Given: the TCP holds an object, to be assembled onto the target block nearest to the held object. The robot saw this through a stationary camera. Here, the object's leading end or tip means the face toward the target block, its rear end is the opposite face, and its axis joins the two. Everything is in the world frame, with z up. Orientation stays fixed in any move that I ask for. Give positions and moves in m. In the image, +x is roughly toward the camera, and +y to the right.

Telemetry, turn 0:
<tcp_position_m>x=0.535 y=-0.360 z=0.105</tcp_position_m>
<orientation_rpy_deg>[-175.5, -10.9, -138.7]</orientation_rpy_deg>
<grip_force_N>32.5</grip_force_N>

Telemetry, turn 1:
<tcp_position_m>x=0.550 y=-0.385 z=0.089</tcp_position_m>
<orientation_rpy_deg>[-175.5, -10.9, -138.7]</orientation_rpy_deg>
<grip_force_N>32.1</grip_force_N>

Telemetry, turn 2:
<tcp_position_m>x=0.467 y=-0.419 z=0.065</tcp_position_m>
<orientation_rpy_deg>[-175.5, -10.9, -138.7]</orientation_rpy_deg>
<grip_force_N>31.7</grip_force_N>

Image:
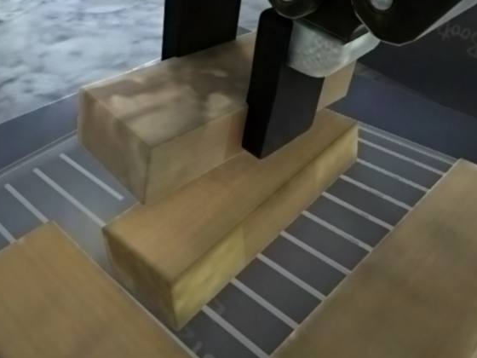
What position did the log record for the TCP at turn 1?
x=0.550 y=-0.385 z=0.089
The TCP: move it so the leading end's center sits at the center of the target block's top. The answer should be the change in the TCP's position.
x=0.003 y=0.003 z=-0.015
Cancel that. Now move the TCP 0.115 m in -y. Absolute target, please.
x=0.467 y=-0.534 z=0.065
